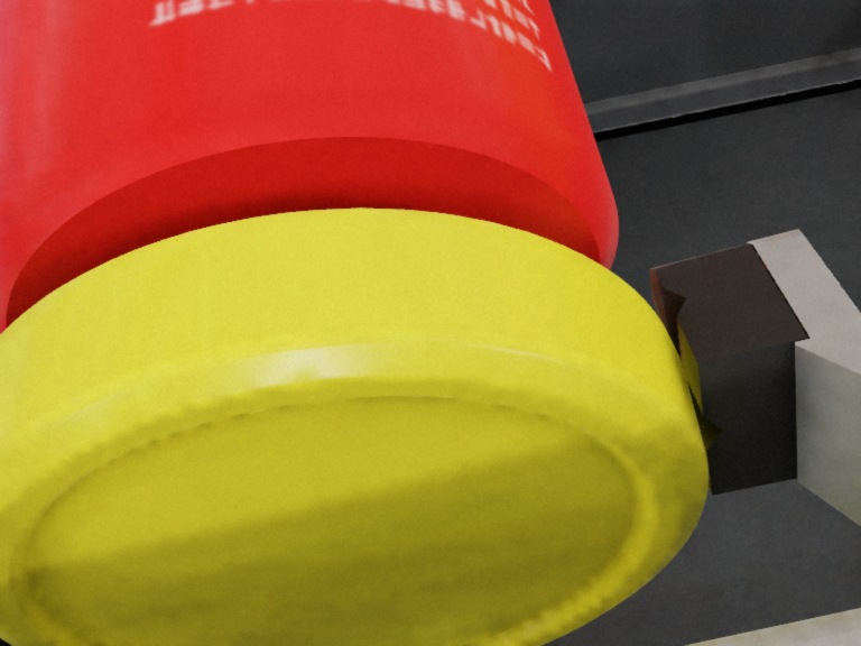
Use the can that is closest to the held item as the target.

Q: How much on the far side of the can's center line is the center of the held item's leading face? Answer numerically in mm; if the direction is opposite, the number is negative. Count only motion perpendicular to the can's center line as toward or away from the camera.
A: +4
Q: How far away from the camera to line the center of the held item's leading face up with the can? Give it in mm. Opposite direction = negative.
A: -4
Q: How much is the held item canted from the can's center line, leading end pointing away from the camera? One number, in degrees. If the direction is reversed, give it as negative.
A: +9
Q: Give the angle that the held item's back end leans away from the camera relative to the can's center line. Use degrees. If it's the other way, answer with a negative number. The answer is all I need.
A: -9
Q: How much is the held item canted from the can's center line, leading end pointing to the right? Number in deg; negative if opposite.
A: +2
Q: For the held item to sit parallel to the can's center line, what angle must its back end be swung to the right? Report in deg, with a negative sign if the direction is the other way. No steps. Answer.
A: +2
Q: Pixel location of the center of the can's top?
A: x=318, y=332
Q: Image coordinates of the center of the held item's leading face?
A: x=336, y=457
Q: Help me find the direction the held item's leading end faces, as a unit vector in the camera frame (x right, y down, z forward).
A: [-0.14, -0.77, 0.62]
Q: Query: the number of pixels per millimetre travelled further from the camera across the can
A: 4.7
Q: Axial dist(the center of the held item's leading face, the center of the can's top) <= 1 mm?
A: no
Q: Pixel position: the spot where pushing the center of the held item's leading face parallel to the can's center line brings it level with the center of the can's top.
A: x=322, y=352
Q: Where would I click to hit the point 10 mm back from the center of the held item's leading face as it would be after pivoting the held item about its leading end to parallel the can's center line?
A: x=348, y=551
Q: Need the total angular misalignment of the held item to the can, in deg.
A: 9°
